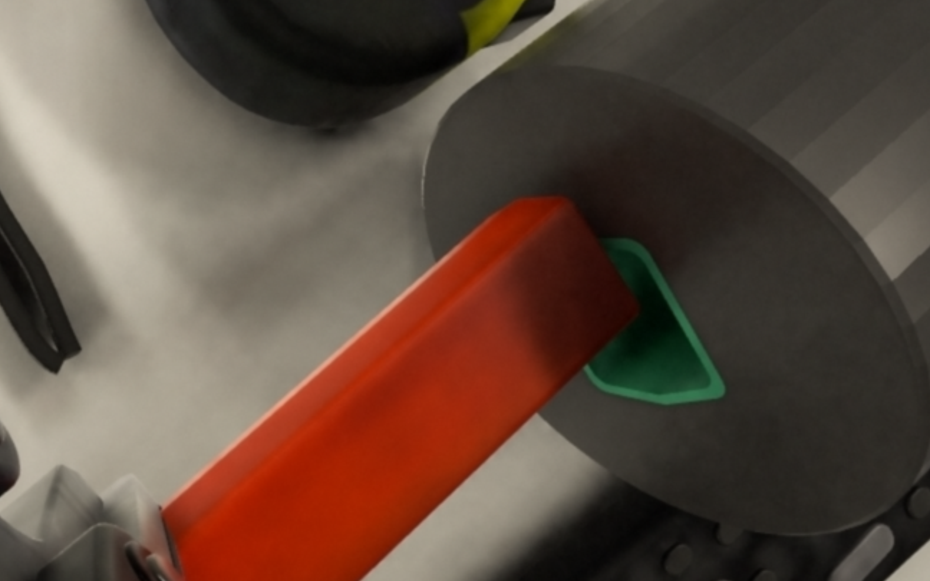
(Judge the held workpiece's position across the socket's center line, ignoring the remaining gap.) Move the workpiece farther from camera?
Yes
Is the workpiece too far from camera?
No
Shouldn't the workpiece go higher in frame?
No
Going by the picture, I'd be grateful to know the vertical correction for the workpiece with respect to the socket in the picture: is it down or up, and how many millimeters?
Down, 10.5 mm
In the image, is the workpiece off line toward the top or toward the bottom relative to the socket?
Toward the top
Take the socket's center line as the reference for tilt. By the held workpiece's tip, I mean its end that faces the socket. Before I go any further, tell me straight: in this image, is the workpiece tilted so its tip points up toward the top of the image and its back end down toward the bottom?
Yes
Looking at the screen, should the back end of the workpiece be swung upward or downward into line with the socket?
upward
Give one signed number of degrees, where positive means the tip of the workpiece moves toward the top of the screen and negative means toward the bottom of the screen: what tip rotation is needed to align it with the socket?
-3
